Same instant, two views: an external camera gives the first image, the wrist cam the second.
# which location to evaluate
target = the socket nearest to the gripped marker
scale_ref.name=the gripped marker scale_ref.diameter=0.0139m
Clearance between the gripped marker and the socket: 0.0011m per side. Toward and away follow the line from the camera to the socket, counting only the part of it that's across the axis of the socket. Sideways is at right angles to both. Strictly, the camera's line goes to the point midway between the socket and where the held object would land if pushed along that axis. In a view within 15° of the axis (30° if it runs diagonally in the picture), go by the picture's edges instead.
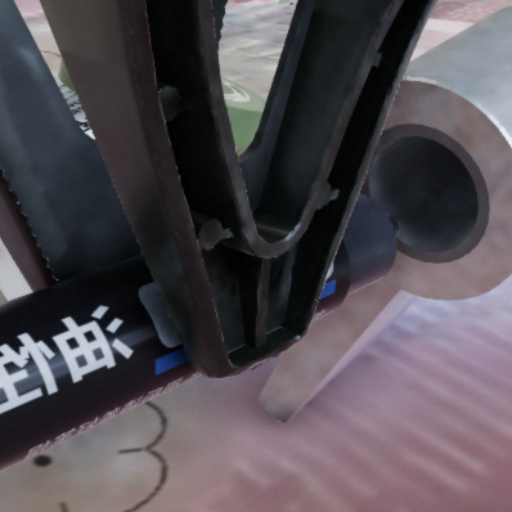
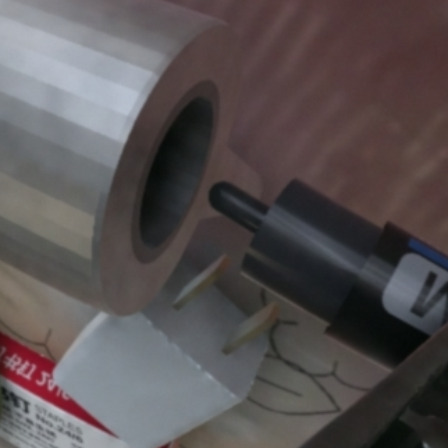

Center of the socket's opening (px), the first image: (422, 195)
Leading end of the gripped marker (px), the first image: (394, 223)
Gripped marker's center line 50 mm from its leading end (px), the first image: (92, 349)
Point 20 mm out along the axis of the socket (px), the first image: (344, 257)
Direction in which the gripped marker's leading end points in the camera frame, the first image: [0.54, -0.35, 0.76]
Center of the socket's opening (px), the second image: (178, 172)
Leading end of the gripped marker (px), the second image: (210, 188)
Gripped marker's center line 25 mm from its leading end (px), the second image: (412, 308)
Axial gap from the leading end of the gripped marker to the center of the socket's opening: 2.6 mm
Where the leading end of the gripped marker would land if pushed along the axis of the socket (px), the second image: (189, 180)
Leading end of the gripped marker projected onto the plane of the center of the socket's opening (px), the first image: (404, 215)
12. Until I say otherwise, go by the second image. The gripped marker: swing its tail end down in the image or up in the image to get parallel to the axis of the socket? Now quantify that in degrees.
Up, 10°
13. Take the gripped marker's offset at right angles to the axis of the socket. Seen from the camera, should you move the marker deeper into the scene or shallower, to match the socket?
Shallower
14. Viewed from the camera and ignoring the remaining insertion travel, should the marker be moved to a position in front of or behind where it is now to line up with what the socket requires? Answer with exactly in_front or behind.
in_front
